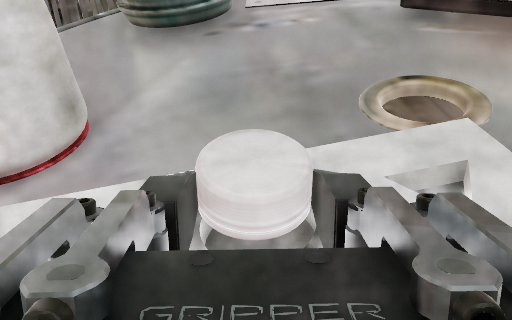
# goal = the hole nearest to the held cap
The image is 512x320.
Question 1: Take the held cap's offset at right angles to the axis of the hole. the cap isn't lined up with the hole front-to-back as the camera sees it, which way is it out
back, away from the camera
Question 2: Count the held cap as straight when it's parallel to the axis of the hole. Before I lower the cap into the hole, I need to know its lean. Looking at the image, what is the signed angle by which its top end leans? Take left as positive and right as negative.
-5°
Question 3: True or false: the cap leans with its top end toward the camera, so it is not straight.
True
